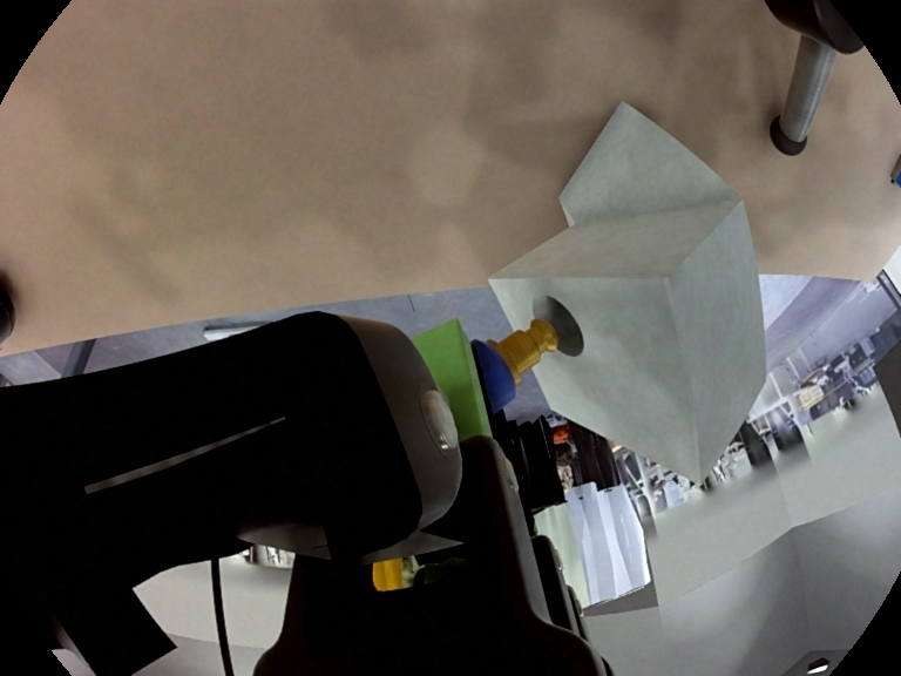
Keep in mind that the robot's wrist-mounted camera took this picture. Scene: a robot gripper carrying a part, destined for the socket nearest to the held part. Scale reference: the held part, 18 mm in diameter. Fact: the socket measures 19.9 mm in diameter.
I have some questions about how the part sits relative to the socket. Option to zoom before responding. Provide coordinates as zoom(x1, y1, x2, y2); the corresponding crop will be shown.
zoom(450, 280, 640, 470)
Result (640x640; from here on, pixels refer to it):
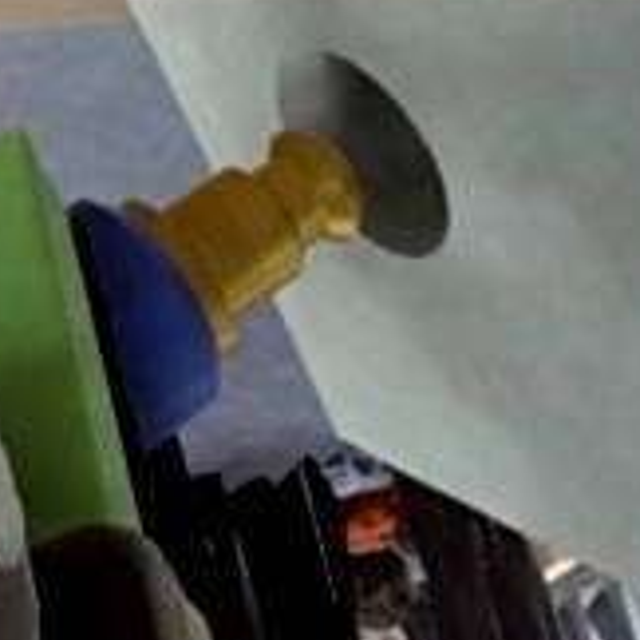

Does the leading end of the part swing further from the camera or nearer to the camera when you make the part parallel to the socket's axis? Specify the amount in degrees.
1° further

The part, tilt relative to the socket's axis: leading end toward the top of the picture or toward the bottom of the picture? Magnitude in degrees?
2° down
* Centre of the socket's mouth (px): [358, 155]
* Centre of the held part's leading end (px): [331, 173]
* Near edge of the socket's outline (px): [409, 116]
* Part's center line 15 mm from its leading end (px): [180, 278]
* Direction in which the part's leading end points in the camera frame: [0.83, -0.52, 0.21]
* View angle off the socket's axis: 62°
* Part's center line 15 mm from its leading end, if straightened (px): [185, 284]
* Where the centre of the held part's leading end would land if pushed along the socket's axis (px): [367, 146]
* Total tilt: 2°
